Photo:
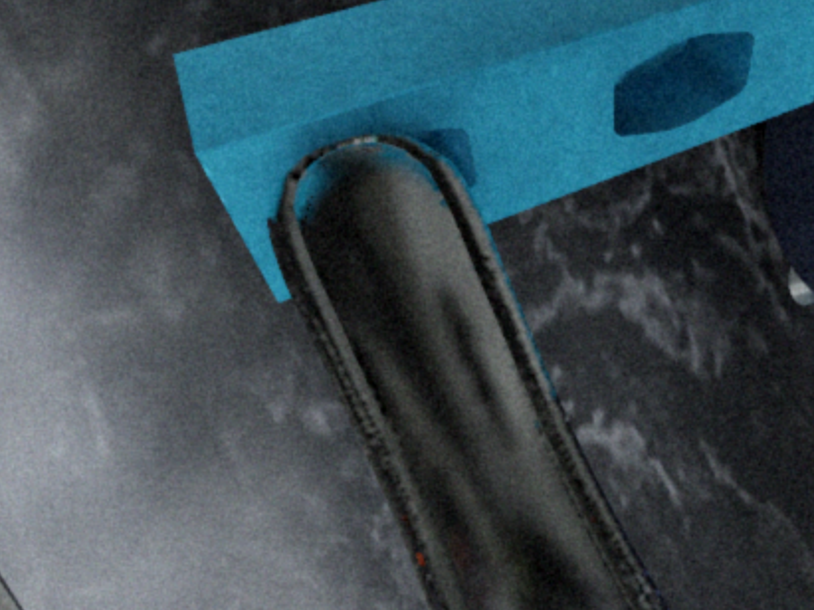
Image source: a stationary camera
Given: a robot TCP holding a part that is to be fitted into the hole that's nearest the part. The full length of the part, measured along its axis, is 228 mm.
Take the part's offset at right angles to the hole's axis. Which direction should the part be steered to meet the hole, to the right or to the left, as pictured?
It should be steered to the right.
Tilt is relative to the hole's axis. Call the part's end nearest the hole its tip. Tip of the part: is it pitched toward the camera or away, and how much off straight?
Away, 12°
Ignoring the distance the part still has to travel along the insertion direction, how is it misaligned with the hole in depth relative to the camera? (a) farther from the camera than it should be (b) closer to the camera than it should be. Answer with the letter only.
b
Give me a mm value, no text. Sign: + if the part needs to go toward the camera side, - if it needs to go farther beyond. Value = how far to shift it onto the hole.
-7.8
